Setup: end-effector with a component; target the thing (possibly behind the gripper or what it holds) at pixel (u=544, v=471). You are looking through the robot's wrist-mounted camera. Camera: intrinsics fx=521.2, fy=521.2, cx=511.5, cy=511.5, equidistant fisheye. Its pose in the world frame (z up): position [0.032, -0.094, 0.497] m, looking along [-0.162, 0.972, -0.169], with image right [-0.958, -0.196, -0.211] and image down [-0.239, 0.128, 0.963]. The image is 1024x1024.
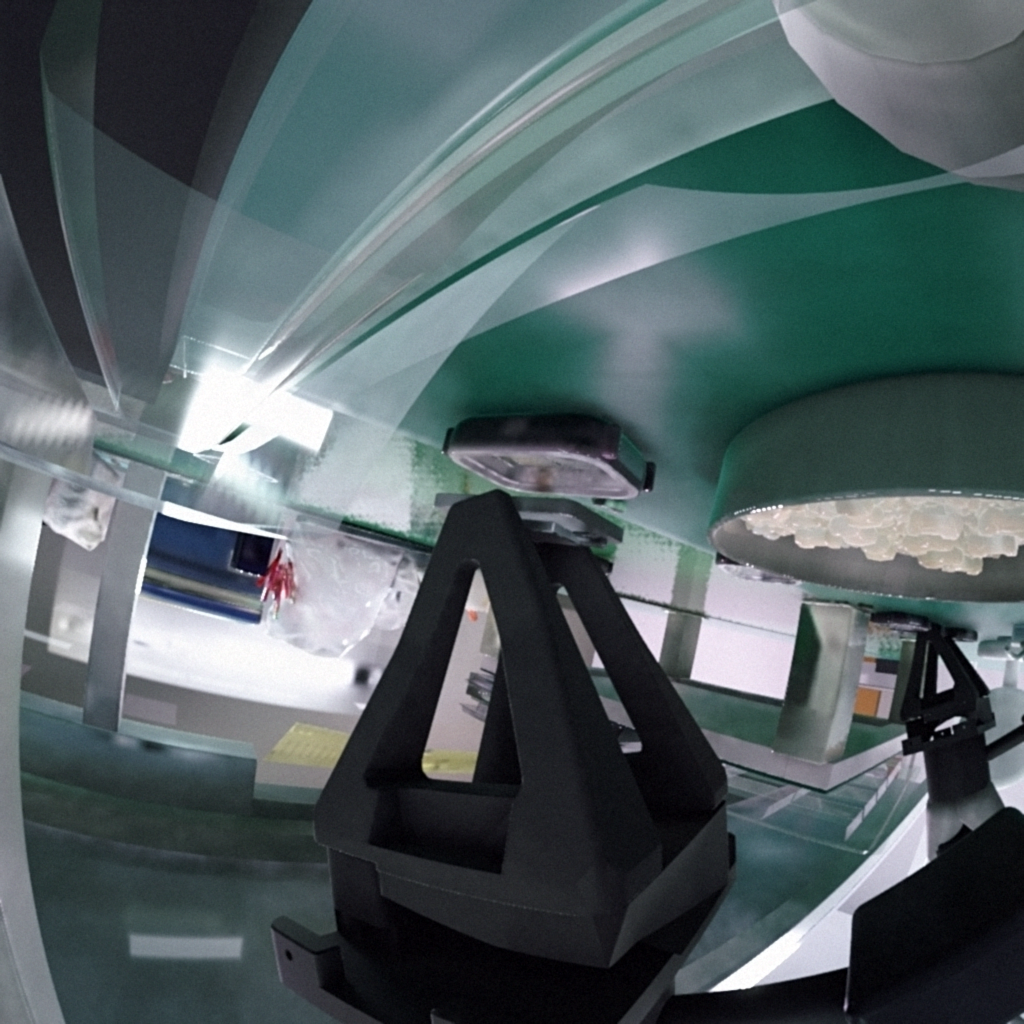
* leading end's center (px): (530, 512)
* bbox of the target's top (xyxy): [461, 450, 629, 491]
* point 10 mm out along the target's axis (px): (536, 510)
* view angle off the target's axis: 75.1°
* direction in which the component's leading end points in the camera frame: [0.19, -0.97, 0.18]
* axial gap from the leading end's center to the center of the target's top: 11.6 mm
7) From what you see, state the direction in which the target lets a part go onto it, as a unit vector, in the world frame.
[0.00, 0.00, -1.00]
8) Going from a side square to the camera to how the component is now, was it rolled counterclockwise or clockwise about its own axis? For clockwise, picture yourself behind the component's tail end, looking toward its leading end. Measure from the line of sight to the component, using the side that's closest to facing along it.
counterclockwise
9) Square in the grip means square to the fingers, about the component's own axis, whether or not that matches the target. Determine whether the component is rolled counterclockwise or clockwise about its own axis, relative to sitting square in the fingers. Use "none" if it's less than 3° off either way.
none
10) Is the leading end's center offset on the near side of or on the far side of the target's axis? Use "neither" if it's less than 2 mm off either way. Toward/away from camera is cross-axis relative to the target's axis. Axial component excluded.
near side
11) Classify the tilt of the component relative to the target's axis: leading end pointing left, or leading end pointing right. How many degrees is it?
1.3° left
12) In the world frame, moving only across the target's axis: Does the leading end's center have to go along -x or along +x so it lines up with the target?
-x
